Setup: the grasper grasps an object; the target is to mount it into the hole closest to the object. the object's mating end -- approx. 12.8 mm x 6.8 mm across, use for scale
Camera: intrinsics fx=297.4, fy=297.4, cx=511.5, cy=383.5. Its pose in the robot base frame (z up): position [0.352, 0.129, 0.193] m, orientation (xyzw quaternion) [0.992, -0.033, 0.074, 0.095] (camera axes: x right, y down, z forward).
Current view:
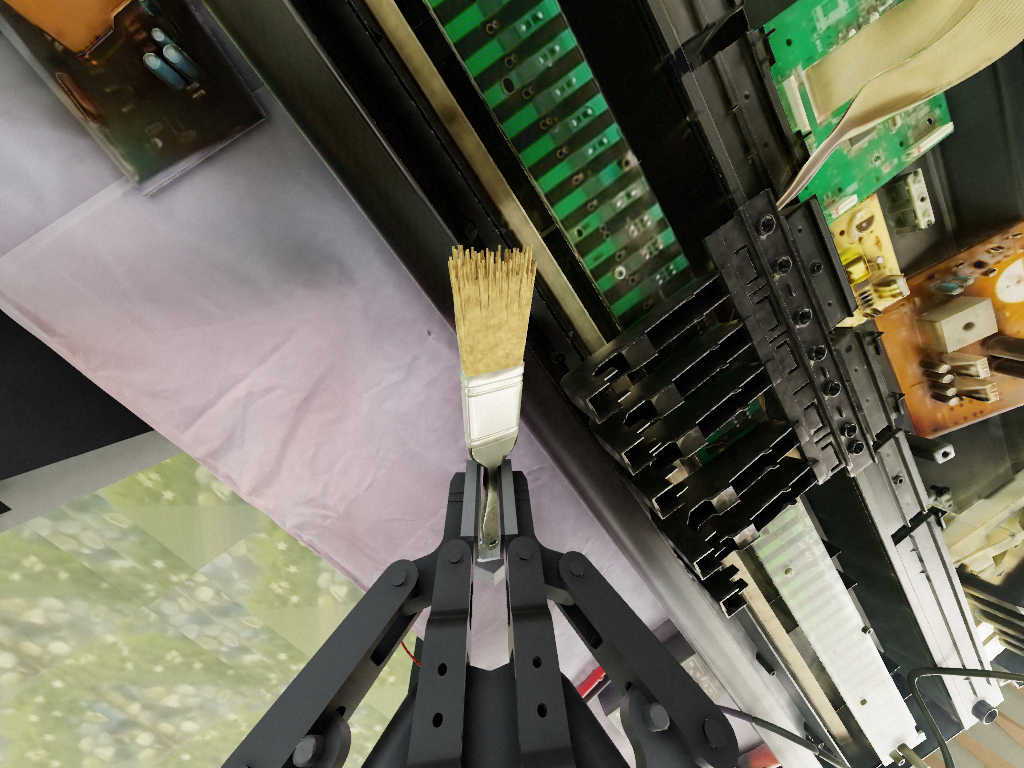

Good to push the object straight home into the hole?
No. Roll the object 15 deg clockwise, as seen from its tail end. Move the object 0.0023 m toward the viewer. Then guide it straight in.
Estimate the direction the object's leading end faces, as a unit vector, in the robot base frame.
[-0.02, -0.88, -0.47]
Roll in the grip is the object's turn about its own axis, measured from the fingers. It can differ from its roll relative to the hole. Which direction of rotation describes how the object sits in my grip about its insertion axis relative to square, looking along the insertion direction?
Counterclockwise
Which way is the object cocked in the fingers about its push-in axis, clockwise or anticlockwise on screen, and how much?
anticlockwise, 22°
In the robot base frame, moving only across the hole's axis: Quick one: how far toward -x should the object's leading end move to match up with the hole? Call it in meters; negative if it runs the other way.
0.0002
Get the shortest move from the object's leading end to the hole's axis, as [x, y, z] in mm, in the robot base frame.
[-0.2, -1.1, 2.0]
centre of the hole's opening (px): (491, 549)
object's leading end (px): (491, 545)
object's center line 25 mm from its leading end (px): (491, 526)
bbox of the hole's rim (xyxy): [478, 539, 504, 560]
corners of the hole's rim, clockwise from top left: (478, 543), (502, 539), (504, 555), (479, 560)
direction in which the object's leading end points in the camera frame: [-0.04, 0.78, 0.62]
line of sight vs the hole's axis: 22 deg
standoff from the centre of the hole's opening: 0.0008 m
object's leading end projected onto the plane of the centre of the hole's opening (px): (491, 546)
